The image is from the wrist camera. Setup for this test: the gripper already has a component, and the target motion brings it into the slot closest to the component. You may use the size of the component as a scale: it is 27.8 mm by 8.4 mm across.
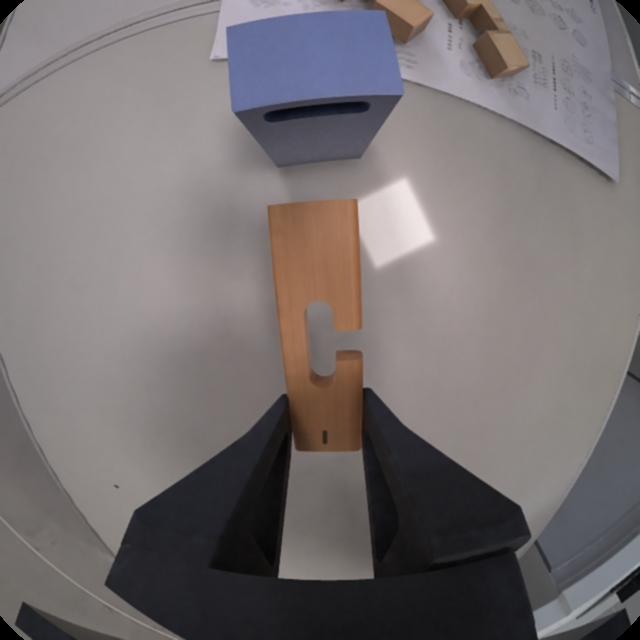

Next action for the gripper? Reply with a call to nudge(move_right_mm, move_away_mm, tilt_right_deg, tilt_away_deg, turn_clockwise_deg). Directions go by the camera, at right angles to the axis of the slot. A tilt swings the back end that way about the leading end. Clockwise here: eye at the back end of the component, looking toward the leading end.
nudge(4.7, -14.1, 3, 0, 5)
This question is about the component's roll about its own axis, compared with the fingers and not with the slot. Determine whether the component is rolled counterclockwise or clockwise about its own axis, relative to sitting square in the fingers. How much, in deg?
Counterclockwise, 3 degrees
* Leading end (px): (312, 202)
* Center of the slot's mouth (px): (316, 110)
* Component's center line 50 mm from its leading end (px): (322, 352)
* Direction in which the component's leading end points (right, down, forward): [-0.06, -0.95, -0.31]
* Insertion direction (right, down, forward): [-0.12, -0.94, -0.31]
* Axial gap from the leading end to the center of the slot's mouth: 25 mm
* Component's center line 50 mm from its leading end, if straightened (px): (330, 351)
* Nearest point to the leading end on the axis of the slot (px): (328, 196)
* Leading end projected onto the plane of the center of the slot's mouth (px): (302, 128)
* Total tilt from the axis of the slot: 3 degrees
